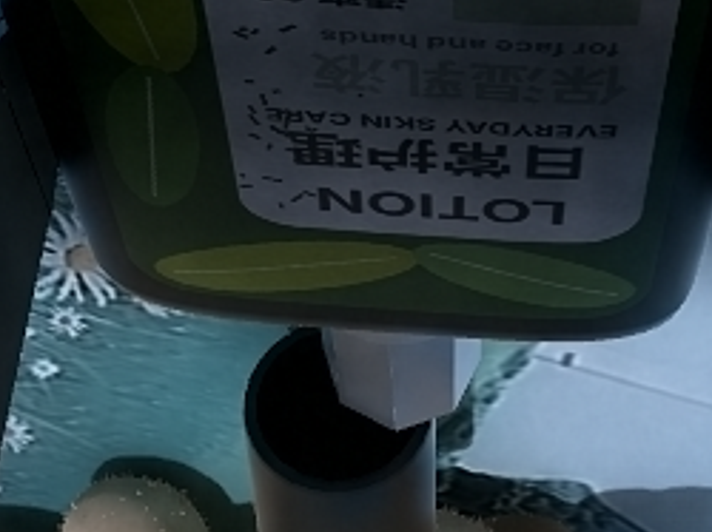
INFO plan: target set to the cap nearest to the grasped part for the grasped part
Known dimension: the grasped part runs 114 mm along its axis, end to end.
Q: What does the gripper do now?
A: Swing the grasped part's back end 9° farther from the camera, pivoting on its leading end. Move the grasped part 7.0 mm left. Then push it straight in.
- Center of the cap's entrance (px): [339, 401]
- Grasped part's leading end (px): [401, 352]
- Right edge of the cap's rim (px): [421, 396]
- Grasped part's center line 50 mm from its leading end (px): [391, 114]
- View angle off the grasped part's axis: 23°
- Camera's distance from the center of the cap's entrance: 20.7 cm

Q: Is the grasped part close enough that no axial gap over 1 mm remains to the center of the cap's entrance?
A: No
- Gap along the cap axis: 9.4 mm
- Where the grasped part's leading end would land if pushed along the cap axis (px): [403, 400]
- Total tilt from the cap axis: 9°
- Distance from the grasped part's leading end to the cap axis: 7.0 mm
